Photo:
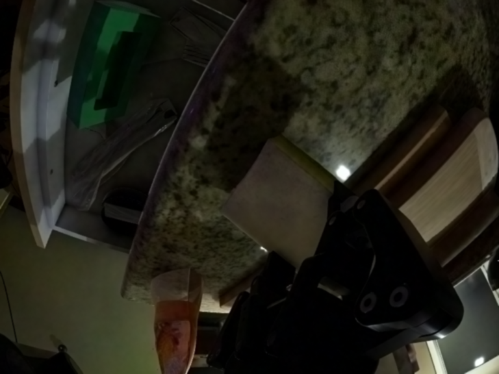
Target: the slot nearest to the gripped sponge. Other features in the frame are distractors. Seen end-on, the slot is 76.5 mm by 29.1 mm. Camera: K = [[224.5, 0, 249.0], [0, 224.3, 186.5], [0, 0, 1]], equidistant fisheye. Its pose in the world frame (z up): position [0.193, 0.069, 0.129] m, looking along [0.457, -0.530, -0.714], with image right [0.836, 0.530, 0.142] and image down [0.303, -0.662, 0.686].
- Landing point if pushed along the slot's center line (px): (119, 73)
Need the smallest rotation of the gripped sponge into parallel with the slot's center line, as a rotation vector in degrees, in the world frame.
[1, 4, -2]
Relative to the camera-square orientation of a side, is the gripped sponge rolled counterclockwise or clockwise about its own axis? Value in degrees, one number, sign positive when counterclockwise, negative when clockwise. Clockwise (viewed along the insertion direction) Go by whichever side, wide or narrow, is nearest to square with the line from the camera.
34
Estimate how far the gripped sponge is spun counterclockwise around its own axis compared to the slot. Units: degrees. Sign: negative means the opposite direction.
4
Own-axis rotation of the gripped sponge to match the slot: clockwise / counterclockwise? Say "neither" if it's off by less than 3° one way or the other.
Clockwise
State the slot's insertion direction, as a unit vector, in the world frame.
[-0.83, 0.00, -0.55]
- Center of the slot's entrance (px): (115, 72)
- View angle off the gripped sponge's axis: 82°
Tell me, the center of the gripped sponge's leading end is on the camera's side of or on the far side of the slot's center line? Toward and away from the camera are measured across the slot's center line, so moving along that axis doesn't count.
Far side
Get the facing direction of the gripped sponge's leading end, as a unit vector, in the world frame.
[-0.79, -0.04, -0.61]
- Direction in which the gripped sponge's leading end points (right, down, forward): [-0.77, -0.63, 0.09]
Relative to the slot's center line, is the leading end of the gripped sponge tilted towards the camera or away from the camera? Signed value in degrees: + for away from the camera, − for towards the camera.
4
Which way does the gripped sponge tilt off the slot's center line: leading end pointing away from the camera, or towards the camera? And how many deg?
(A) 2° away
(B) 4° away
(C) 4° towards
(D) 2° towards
B
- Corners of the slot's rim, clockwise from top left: (116, 30), (143, 33), (116, 106), (92, 111)
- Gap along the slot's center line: 144.1 mm
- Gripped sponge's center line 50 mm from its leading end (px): (303, 220)
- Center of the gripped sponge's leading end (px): (246, 174)
